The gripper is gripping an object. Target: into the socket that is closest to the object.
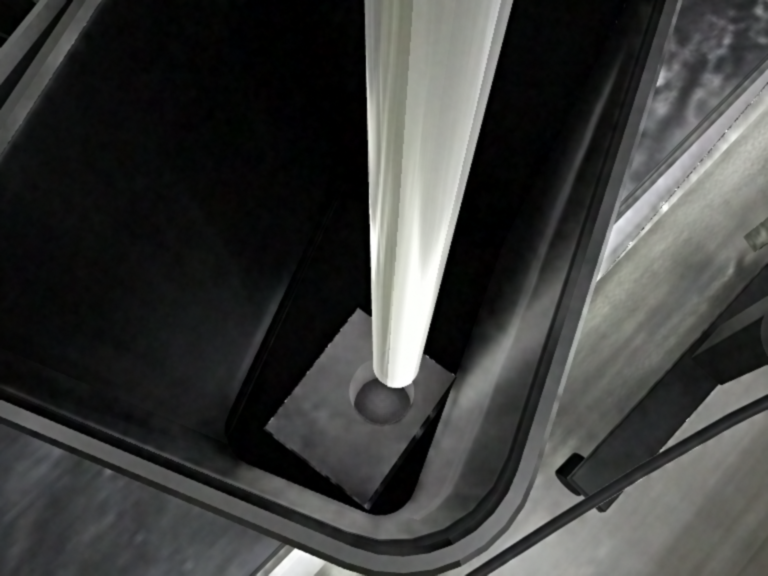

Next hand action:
Shift the object 3 mm left and 6 mm down in the image. Then slide it straight in.
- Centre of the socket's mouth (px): [381, 391]
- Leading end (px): [396, 364]
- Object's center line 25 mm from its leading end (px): [399, 333]
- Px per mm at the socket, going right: 4.6
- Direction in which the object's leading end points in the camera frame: [-0.01, 0.34, 0.94]

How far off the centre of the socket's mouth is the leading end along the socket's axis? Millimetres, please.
Can't tell exactly when looking along the axis: probably 0 to 11 mm. A look from the side would help.
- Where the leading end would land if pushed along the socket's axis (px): [396, 364]
